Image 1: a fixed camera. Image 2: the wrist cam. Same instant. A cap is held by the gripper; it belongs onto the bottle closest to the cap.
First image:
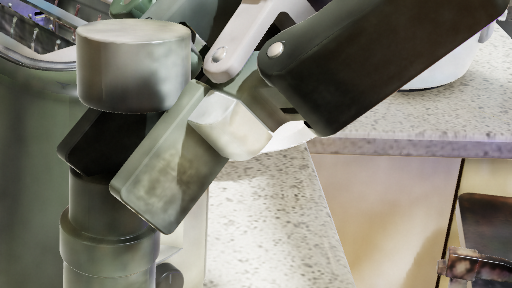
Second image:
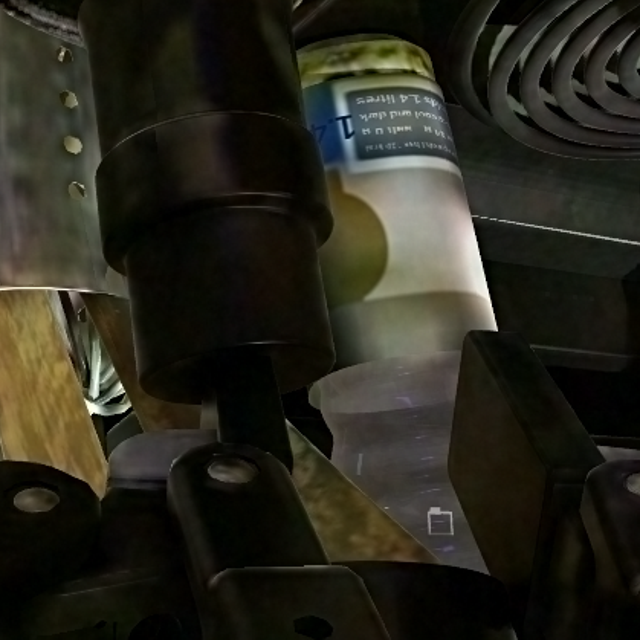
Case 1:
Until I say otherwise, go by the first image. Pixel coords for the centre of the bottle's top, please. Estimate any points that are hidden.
(112, 165)

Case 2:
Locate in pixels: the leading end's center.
(134, 98)

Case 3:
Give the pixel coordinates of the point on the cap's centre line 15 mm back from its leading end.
(133, 44)

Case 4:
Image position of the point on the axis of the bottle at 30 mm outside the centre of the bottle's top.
(113, 70)

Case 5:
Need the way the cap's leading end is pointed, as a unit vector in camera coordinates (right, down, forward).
[-0.04, 0.95, 0.31]

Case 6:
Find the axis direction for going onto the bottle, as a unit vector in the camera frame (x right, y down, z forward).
[-0.09, 0.89, 0.44]

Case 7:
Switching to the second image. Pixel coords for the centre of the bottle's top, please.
(237, 377)

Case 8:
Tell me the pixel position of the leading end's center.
(376, 586)

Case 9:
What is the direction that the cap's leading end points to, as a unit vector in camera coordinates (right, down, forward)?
[0.04, -0.89, 0.46]

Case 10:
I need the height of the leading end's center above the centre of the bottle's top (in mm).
27 mm

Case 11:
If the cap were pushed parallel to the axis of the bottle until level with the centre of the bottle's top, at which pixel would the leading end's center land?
(337, 368)

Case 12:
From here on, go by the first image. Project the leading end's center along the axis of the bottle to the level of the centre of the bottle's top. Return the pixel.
(131, 184)

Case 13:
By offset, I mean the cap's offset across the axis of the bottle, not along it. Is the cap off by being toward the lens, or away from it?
Toward the lens, 11 mm.

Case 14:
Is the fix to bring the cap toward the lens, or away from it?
Away from the lens, 11 mm.

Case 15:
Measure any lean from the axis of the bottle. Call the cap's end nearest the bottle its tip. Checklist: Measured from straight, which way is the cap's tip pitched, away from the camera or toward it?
The tip is pitched 8° toward the camera.

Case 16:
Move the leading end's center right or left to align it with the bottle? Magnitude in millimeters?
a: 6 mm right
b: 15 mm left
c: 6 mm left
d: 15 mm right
c

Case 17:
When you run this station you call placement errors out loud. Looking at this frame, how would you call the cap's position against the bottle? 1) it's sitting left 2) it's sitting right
2

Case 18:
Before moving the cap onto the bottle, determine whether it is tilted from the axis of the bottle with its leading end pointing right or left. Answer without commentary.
right

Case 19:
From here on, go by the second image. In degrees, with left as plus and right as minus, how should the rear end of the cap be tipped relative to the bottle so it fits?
-8°

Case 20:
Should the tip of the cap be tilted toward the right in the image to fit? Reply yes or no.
no
